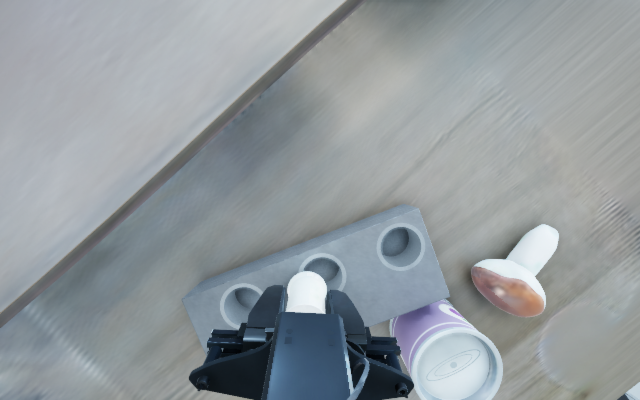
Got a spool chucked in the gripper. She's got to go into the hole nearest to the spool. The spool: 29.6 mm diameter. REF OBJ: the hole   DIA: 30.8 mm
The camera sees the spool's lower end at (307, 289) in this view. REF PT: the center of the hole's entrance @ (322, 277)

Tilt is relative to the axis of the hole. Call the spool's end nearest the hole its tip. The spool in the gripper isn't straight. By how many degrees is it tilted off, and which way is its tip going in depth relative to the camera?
4°, tip toward the camera
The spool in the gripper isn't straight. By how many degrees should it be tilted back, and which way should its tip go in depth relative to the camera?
4°, tip away from the camera
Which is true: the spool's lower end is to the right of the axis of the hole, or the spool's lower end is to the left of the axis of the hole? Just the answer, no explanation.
Left
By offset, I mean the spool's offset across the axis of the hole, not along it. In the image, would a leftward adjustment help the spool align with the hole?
No
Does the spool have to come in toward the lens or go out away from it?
in
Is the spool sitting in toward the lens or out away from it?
out
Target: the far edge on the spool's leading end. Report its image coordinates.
(306, 307)
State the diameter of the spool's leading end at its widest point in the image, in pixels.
39 px
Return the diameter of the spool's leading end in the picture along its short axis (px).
36 px
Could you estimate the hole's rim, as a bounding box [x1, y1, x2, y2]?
[301, 257, 342, 296]
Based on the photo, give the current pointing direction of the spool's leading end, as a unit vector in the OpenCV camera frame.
[-0.01, -0.15, 0.99]
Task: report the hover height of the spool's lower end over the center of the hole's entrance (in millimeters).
1.4 mm
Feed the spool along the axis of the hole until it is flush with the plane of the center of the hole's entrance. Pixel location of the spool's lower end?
(307, 288)
